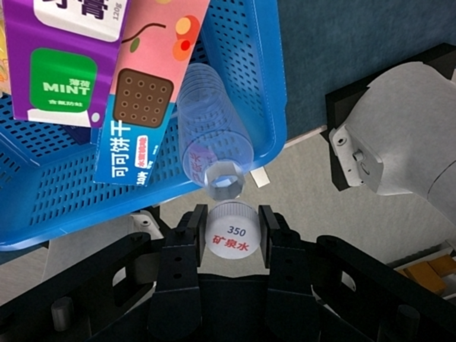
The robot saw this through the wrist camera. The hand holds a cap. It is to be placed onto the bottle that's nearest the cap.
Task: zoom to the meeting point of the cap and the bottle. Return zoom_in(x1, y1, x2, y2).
zoom_in(180, 150, 300, 270)
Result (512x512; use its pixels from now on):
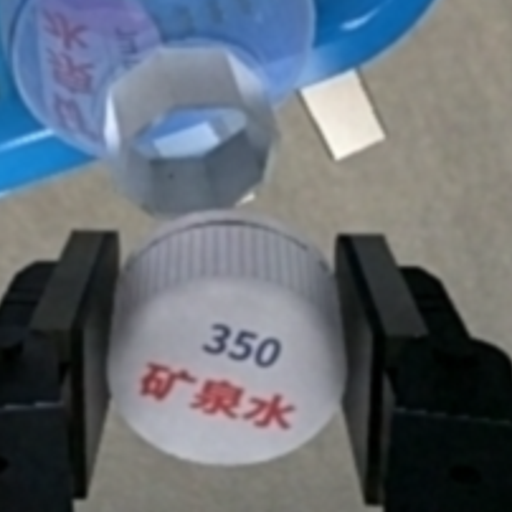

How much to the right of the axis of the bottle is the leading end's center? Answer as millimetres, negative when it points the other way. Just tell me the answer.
-1.6

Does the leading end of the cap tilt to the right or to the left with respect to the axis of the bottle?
right

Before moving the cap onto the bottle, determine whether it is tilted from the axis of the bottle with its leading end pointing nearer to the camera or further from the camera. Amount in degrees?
17 degrees further

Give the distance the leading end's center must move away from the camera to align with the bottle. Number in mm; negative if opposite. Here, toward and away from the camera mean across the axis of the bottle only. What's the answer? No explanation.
-8.3

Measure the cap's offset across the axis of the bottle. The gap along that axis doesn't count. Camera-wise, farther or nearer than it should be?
Farther
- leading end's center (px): [226, 301]
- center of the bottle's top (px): [198, 163]
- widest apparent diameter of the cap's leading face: 222 px
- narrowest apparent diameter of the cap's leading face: 177 px
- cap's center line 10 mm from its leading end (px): [226, 346]
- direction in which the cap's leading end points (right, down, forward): [0.01, -0.45, 0.89]
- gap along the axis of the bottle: 20.7 mm
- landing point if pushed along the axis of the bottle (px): [198, 199]
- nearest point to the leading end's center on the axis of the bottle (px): [227, 265]
